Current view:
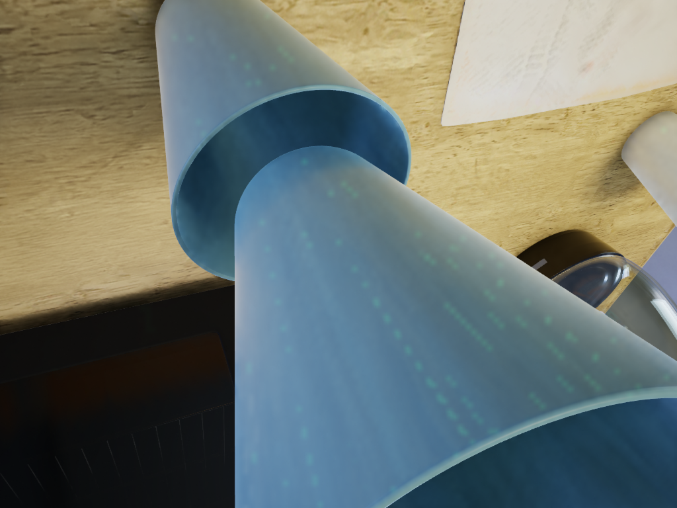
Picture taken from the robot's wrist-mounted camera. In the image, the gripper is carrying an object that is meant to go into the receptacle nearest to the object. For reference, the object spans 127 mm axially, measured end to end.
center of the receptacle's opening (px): (299, 198)
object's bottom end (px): (312, 217)
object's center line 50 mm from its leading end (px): (359, 304)
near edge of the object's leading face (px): (278, 154)
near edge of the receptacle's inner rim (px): (251, 109)
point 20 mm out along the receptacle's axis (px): (320, 238)
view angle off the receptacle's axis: 46°
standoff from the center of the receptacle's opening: 10.1 mm
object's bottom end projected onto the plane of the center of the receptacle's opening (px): (301, 198)
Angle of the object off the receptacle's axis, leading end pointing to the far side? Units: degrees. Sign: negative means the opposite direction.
17
